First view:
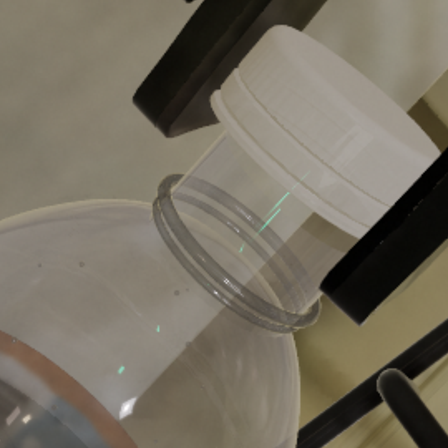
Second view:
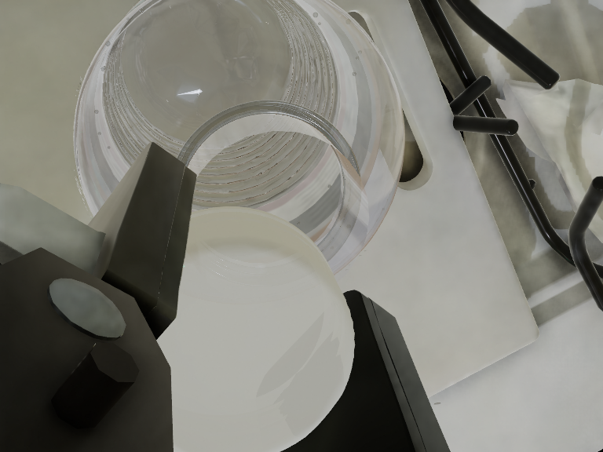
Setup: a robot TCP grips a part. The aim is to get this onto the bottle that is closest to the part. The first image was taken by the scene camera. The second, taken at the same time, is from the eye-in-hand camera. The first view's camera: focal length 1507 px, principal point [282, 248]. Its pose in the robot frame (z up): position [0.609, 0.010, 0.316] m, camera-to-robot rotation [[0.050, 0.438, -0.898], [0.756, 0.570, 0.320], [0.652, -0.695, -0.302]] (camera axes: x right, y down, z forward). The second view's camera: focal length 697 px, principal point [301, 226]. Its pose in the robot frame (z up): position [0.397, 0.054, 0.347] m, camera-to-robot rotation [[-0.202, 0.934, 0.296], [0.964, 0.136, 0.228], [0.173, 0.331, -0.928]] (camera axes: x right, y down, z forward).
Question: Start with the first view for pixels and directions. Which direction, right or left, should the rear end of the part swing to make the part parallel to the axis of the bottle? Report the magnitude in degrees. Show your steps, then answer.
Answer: Leading end at [300, 168]
10 mm back along its center line: [351, 107]
If it were straight, that would be at [353, 111]
The difference has a component of 3.9 px left
At about 8.12 px/mm, that's 3.9 / 8.12 = 0.5 mm
Its rear end leans asin(0.5 / 10) = 3° that way, so its leading end points right
=> Right, 3°

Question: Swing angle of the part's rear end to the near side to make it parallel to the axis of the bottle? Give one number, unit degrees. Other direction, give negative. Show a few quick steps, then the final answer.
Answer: Leading end at [300, 168]
10 mm back along its center line: [351, 107]
If it were straight, that would be at [353, 111]
The difference has a component of 0.9 px to the far side
At about 1.69 px/mm, that's 0.9 / 1.69 = 0.5 mm
Its rear end leans asin(0.5 / 10) = 3° that way, so its leading end points to the near side
=> 3

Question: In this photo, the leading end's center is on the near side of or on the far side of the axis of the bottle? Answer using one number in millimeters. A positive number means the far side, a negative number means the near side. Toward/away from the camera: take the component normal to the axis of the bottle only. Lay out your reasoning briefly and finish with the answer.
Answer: The first view: leading end at [300, 168], bottle at [243, 243]
The second view: leading end at [227, 315], bottle at [266, 200]
Let g be the gap along the axis, d the offset away from the first view's camera, and s the offset to the right in the first view
s ≈ -1.3 mm
In the first view it looks 11.6 mm out along the axis: 0.95 g + 0.32 d = 11.6
In the second view it looks -10.2 mm across the axis (right is positive): 0.78 d + 0.63 s = -10.2
Solving: g = 16.3 mm, d = -12.0 mm
=> -12.0

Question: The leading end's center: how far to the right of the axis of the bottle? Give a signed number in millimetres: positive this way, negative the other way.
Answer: -1.3
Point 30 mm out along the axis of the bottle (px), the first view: [392, 82]
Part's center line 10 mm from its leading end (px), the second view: [233, 349]
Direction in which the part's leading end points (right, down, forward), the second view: [-0.16, -0.27, 0.95]
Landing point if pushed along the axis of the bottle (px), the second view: [219, 266]
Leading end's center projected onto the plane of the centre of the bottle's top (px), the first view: [216, 259]

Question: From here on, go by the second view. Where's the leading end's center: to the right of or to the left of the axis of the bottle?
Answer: Left
